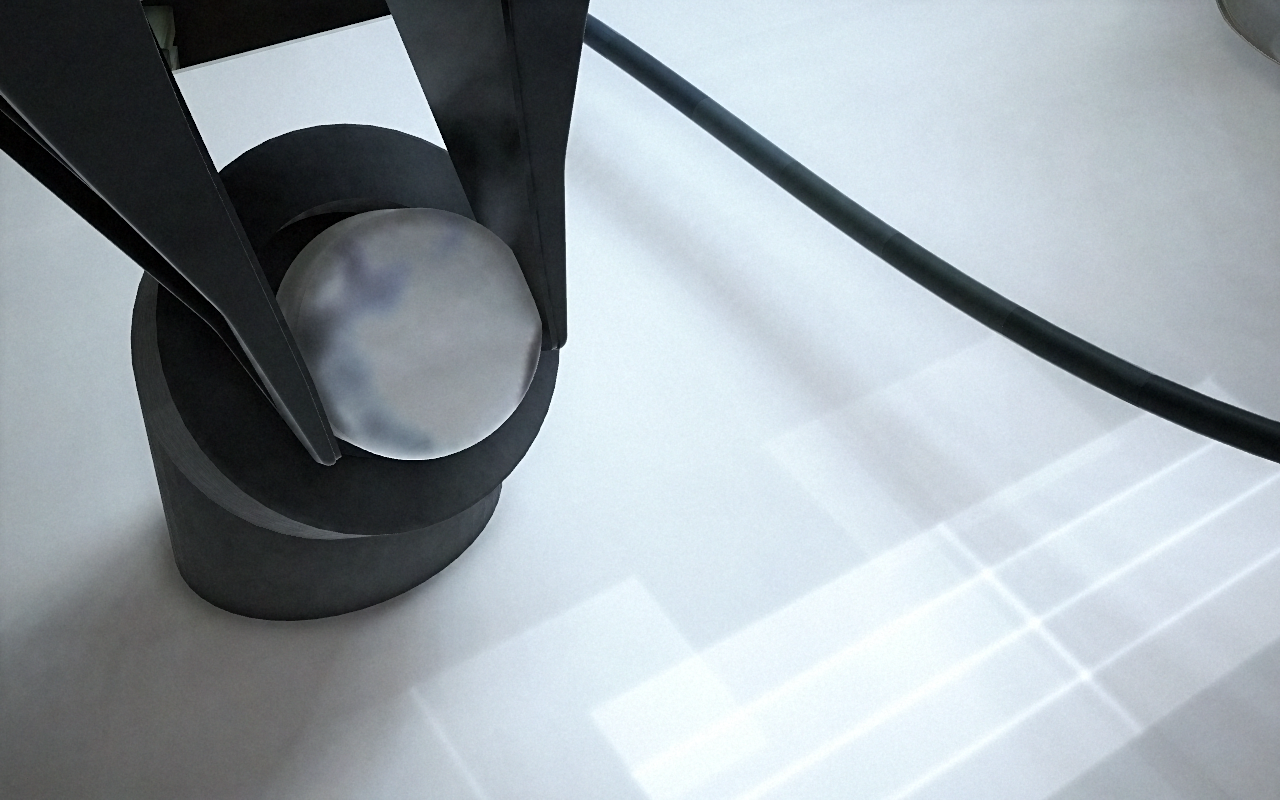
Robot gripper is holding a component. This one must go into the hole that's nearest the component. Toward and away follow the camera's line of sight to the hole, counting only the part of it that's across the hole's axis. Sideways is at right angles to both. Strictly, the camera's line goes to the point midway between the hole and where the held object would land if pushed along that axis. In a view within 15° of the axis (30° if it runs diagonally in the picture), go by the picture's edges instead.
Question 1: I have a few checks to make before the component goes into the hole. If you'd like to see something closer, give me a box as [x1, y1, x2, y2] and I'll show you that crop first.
[150, 70, 690, 610]
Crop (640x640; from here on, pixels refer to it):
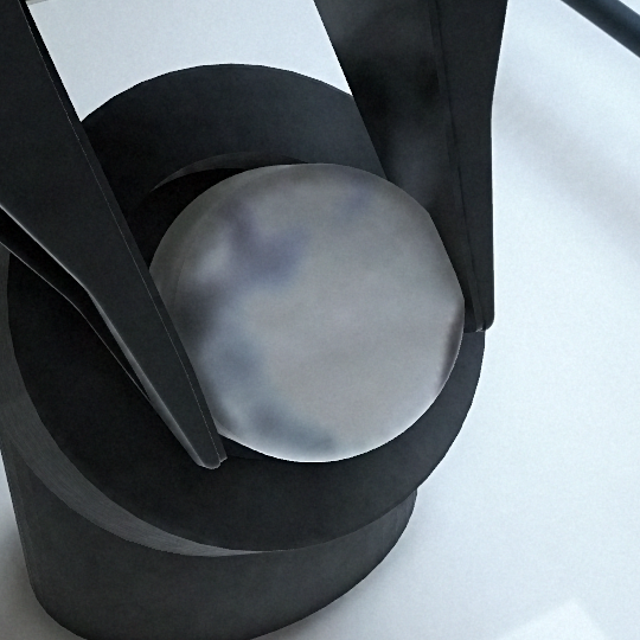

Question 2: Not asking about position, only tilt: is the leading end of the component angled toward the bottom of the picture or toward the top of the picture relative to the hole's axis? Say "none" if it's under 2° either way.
up

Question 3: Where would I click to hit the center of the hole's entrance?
[264, 303]

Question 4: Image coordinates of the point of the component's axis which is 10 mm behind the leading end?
[309, 313]

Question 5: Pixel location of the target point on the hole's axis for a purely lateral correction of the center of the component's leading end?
[283, 294]

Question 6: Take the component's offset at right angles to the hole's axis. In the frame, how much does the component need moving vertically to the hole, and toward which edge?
2 mm, toward the top edge

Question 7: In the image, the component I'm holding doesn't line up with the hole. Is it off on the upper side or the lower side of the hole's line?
lower

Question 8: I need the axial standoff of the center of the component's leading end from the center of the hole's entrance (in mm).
9

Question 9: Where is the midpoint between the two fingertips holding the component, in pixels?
[357, 389]

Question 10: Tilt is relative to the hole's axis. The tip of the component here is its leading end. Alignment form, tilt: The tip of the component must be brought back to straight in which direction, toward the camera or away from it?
The tip must be brought back 8° toward the camera.

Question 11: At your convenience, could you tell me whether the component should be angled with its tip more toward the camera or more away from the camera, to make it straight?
Toward

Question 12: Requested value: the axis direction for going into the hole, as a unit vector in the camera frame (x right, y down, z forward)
[-0.48, 0.11, 0.87]

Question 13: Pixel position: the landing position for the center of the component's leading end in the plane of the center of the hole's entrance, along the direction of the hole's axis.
[269, 316]

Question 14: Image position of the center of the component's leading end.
[288, 307]
